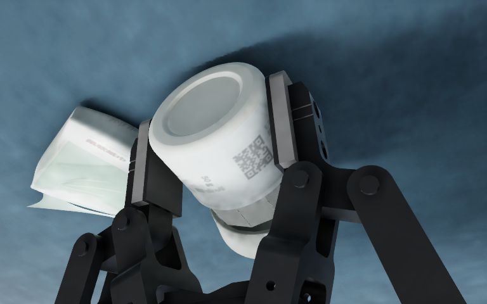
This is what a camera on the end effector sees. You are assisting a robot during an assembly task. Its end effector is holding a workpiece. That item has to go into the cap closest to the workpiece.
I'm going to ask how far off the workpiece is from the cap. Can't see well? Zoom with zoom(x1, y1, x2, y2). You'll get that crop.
zoom(130, 40, 380, 290)
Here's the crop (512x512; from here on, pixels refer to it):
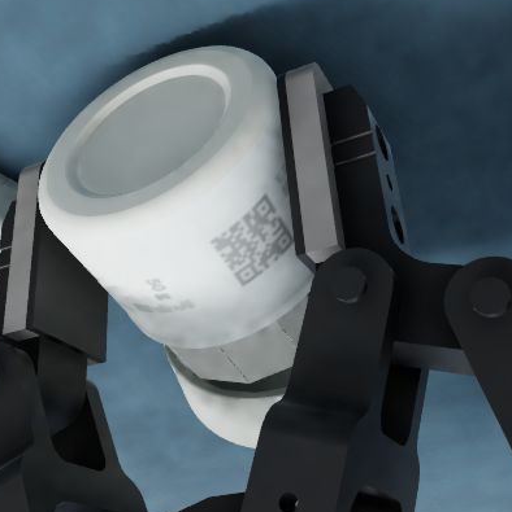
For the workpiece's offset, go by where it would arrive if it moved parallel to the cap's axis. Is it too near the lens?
Yes
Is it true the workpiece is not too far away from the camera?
Yes
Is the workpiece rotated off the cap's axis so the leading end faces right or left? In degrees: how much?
right, 10 degrees
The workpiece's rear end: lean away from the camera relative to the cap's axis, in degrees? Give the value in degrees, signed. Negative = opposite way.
-1
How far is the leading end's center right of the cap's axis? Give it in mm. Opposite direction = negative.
-1
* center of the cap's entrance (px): [270, 303]
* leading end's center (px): [260, 290]
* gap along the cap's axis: 7 mm
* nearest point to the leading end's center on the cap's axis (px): [262, 283]
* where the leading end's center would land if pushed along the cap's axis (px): [268, 310]
